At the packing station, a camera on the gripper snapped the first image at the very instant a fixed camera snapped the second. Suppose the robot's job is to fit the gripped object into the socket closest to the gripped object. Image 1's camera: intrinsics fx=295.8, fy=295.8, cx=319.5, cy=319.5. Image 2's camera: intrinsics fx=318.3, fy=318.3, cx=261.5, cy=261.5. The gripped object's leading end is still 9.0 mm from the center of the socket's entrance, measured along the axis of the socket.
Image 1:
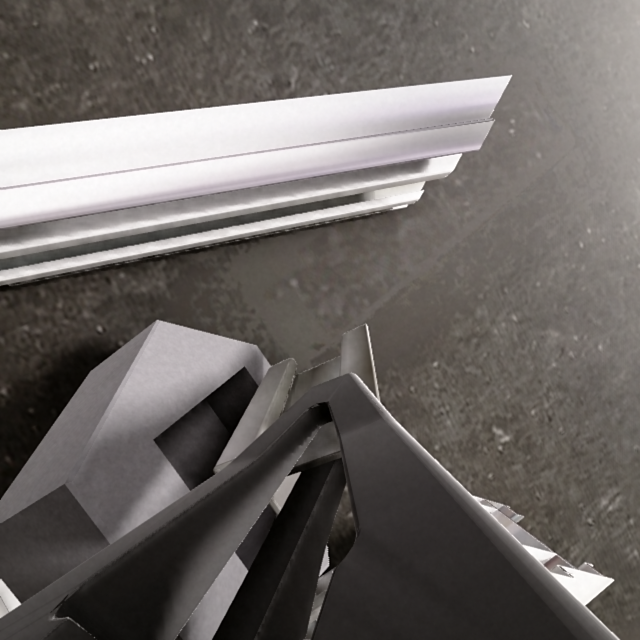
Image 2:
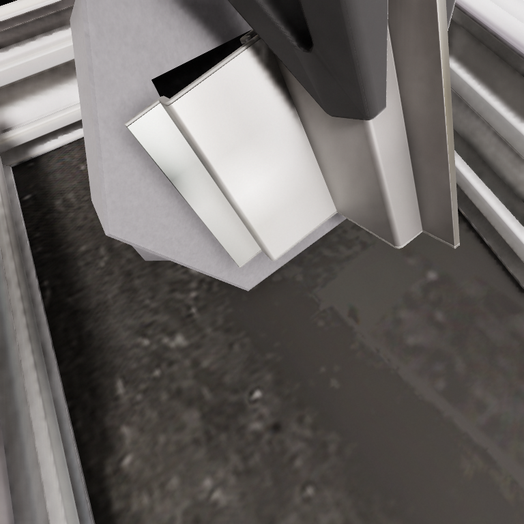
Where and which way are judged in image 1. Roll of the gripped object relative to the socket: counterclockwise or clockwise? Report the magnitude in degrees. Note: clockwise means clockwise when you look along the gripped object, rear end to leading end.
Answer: 8° counterclockwise
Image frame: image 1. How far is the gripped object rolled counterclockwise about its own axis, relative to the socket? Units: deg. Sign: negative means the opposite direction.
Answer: 8
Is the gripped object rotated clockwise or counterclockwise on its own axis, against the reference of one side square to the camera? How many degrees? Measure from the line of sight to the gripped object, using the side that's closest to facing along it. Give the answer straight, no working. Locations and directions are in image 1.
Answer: 36° counterclockwise
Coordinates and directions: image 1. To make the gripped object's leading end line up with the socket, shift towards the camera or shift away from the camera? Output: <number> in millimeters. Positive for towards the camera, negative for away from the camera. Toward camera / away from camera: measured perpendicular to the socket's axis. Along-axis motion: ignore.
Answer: 4.4
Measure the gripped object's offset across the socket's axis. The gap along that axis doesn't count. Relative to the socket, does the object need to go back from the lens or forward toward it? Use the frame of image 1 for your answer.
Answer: Forward toward the lens, 4.4 mm.
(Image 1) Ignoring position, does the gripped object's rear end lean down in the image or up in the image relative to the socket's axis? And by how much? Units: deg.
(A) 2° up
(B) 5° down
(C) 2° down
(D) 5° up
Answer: B
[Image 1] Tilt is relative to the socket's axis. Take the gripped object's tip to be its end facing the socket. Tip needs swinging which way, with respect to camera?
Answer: Away from the camera.
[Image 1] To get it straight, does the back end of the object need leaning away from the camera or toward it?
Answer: Toward the camera
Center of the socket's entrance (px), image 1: (247, 446)
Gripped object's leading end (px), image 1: (280, 455)
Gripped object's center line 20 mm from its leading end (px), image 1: (327, 438)
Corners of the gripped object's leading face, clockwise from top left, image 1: (267, 368), (317, 448), (298, 585), (210, 469)
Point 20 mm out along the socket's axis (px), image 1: (288, 424)
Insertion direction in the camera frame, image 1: [-0.81, 0.51, 0.28]
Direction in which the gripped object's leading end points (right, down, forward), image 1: [-0.88, 0.42, 0.23]
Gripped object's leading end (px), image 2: (254, 161)
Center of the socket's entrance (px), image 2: (263, 140)
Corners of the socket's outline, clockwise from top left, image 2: (151, 79), (295, 7), (334, 179), (237, 246)
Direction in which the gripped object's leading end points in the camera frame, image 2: [-0.43, -0.49, 0.76]
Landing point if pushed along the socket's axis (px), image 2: (241, 156)
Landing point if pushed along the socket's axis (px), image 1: (261, 464)
